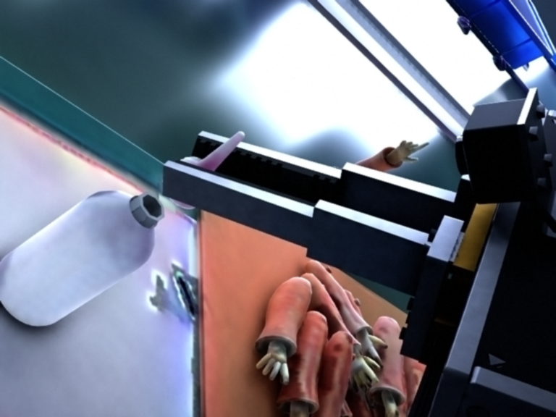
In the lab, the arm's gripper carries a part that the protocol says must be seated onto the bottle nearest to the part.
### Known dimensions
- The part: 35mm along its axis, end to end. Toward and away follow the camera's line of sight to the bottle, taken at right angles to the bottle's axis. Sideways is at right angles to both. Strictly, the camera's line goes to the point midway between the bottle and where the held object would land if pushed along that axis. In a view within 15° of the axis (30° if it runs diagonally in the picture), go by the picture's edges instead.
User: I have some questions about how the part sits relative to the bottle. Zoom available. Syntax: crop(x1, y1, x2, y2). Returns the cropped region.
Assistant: crop(130, 60, 330, 260)
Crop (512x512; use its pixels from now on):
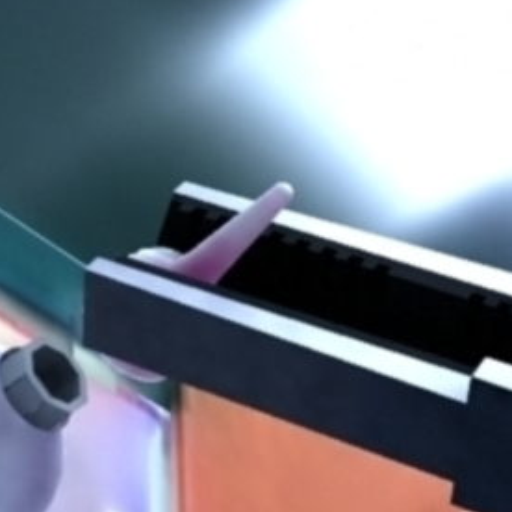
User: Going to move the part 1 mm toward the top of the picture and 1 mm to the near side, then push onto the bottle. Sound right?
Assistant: Not yet. Tilt the part's tail end 7 degrees toward the bottom of the picture, pivoting on its leading end. Then make that move, and slide it straight on.
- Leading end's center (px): (128, 336)
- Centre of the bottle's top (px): (56, 374)
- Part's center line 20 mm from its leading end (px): (215, 254)
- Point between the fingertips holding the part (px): (141, 263)
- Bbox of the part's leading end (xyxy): [81, 289, 174, 384]
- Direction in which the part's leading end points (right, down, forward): [-0.67, 0.55, 0.50]
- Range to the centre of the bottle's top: 29.5 cm
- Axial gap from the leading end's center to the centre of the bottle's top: 13 mm
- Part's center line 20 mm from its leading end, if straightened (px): (228, 266)
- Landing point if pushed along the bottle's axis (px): (65, 379)
